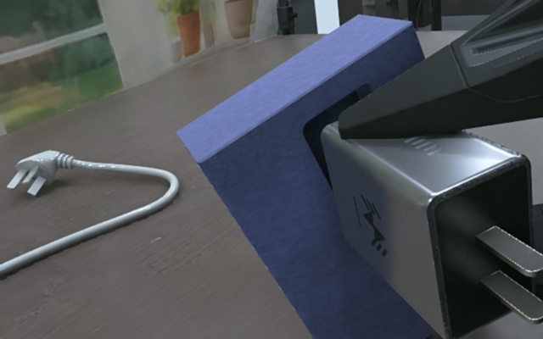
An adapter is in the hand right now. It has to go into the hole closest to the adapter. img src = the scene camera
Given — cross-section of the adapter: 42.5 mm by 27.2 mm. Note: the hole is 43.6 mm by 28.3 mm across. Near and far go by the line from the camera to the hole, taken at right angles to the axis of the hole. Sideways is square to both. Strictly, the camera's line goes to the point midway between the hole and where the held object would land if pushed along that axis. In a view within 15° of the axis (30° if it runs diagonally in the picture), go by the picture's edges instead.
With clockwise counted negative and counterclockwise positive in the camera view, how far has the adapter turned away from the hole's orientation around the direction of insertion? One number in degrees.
-12°
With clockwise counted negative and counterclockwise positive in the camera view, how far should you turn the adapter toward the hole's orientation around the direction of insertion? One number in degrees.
+12°
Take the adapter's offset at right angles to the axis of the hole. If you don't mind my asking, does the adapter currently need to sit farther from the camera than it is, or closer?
farther
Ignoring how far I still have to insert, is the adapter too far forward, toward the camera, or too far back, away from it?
It's too far forward.
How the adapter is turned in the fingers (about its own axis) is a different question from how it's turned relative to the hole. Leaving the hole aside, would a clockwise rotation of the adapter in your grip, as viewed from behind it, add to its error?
Yes
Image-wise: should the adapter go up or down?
Up
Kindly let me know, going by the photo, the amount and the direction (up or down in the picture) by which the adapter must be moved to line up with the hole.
Up, 3.0 mm
